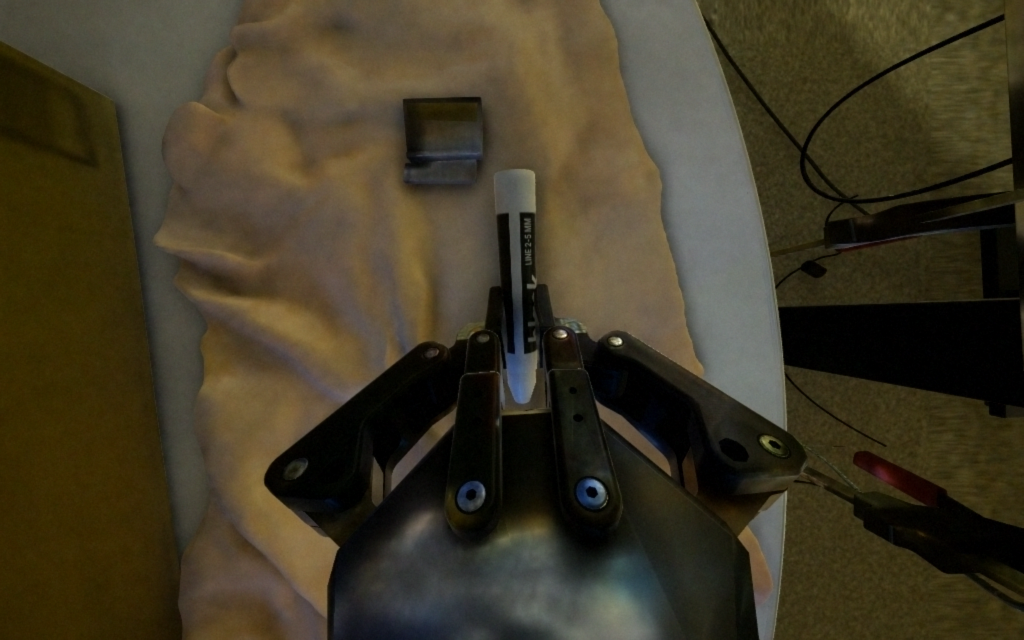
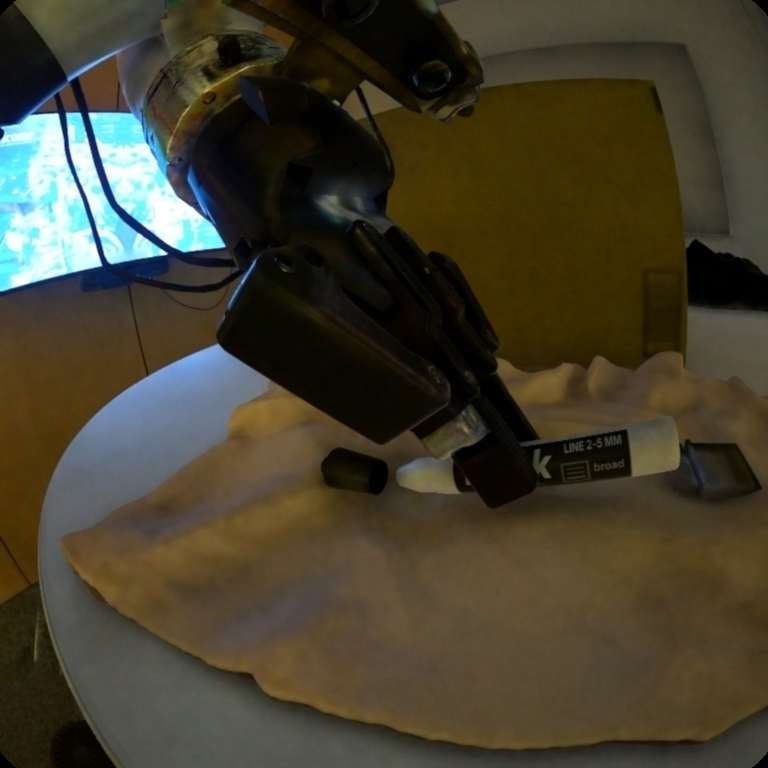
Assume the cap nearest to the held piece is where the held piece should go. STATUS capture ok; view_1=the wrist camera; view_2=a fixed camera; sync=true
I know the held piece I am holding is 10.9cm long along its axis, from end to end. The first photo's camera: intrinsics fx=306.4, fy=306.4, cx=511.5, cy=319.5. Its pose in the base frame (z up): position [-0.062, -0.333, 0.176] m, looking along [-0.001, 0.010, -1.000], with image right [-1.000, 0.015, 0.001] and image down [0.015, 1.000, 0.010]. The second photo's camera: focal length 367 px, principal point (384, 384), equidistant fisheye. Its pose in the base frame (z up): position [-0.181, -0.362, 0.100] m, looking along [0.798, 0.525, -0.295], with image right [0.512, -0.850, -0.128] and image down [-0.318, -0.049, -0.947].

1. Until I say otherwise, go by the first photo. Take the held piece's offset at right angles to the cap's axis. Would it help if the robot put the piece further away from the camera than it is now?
No

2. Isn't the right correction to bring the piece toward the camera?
Yes

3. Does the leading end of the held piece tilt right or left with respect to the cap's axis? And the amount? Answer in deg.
right, 1 degree

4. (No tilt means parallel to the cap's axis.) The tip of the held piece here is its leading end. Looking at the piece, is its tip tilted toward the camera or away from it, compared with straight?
away
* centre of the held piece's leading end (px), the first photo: (522, 399)
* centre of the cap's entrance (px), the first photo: (536, 413)
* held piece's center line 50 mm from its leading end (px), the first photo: (519, 306)
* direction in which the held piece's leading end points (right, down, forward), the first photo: [0.04, 0.97, 0.25]
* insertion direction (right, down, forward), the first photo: [0.02, 1.00, 0.00]
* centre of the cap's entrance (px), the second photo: (378, 477)
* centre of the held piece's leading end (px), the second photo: (401, 476)
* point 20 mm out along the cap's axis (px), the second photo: (421, 486)
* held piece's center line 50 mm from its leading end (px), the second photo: (514, 466)
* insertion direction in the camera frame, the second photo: [-0.85, -0.06, 0.52]
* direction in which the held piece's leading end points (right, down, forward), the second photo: [-0.81, 0.19, 0.56]
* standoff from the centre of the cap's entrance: 6.6 mm
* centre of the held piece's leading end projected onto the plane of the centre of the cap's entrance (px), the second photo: (388, 473)
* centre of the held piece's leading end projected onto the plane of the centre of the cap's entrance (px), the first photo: (522, 412)

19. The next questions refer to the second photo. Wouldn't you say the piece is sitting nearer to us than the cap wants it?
No

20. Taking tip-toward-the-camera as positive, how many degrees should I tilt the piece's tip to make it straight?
8 degrees
